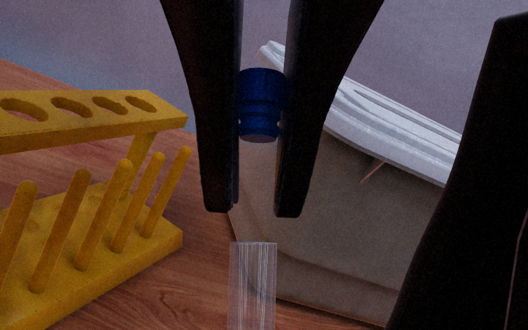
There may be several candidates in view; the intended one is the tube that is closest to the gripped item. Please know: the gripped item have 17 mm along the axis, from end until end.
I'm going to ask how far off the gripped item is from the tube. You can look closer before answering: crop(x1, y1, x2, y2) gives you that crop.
crop(70, 30, 340, 300)
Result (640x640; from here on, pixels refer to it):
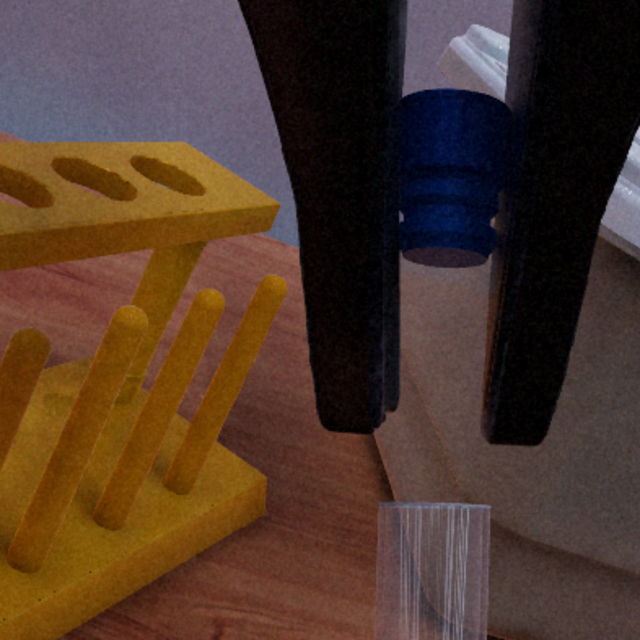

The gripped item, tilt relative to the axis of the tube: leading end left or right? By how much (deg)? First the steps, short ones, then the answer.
Leading end at (444, 257)
10 mm back along its center line: (450, 168)
If it were straight, that would be at (447, 168)
The difference has a component of 2.5 px right
At about 9.14 px/mm, that's 2.5 / 9.14 = 0.3 mm
Its tail end leans asin(0.3 / 10) = 2° that way, so its leading end points left
Answer: left, 2 degrees
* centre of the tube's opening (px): (434, 504)
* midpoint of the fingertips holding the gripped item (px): (432, 388)
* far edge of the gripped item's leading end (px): (444, 269)
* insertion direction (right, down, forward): [-0.03, 0.98, -0.19]
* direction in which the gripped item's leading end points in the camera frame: [-0.05, 0.98, -0.19]
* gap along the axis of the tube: 26.1 mm
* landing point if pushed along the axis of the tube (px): (437, 503)
